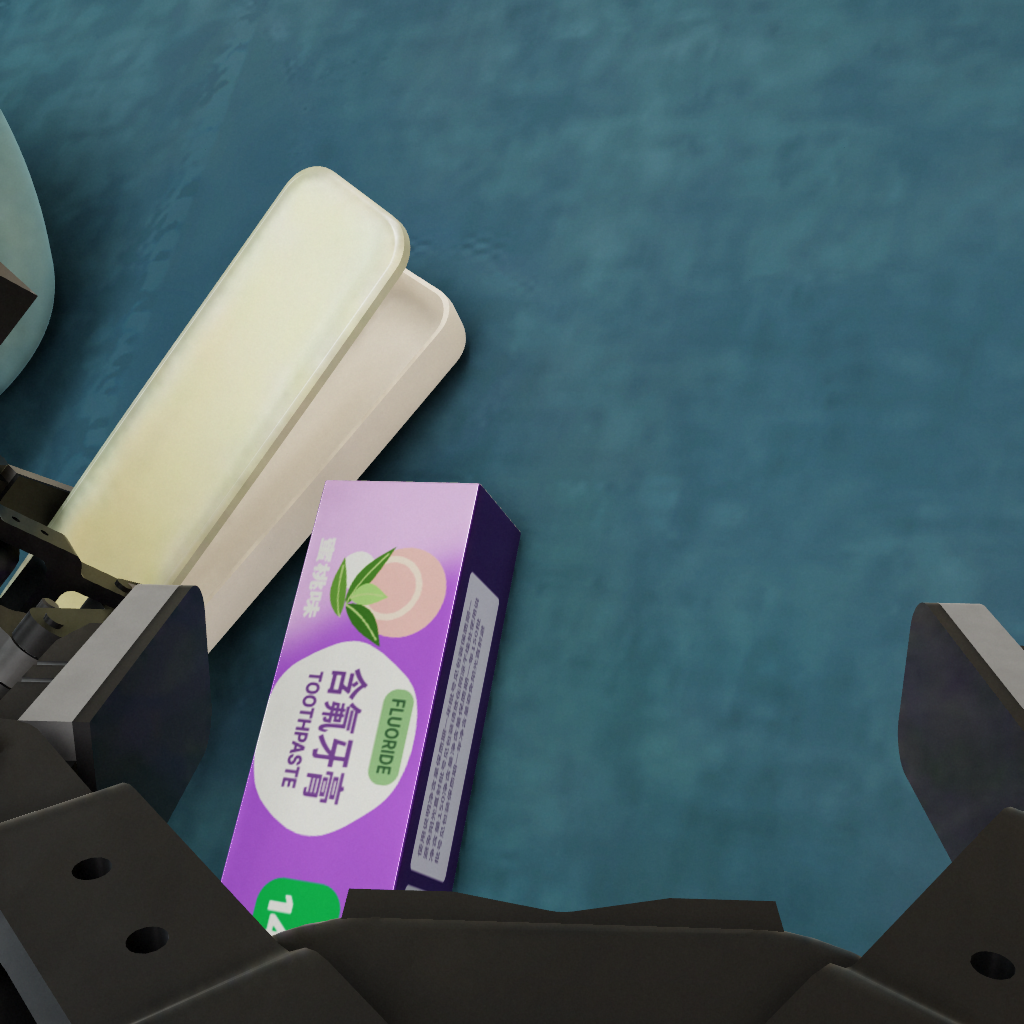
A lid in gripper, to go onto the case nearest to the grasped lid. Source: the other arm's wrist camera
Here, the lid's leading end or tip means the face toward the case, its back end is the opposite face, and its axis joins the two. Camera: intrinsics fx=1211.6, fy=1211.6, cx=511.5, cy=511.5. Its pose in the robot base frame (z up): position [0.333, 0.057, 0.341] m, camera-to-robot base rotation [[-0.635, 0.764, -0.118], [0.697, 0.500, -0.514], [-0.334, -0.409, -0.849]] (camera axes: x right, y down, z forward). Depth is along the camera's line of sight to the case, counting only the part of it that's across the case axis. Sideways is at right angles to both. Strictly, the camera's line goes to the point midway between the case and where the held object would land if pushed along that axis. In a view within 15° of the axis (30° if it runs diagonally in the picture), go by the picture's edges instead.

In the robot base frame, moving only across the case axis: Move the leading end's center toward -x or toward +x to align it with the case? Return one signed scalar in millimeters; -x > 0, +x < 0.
0.3
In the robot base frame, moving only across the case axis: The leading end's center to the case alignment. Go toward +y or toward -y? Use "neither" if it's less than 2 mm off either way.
neither
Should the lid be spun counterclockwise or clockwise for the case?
Counterclockwise
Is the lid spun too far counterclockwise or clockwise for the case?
Clockwise
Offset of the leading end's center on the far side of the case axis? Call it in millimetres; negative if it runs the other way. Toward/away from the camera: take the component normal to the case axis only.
0.2
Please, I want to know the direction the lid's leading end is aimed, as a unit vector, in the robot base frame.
[-0.22, -0.14, -0.97]
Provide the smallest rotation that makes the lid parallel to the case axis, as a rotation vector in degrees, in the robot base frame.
[8, -13, 0]
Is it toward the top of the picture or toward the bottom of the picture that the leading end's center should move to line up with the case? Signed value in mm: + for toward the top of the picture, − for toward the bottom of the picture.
0.2
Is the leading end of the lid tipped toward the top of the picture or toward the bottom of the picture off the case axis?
up
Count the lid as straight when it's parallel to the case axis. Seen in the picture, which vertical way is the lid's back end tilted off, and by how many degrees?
Down, 13°
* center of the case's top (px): (235, 484)
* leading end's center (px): (191, 450)
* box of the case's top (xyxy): [20, 258, 447, 734]
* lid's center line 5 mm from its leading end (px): (182, 447)
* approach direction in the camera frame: [0.33, 0.41, 0.85]
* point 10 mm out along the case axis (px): (220, 472)
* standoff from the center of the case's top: 26.5 mm
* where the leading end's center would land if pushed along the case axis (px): (234, 485)
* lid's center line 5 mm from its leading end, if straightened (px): (183, 443)
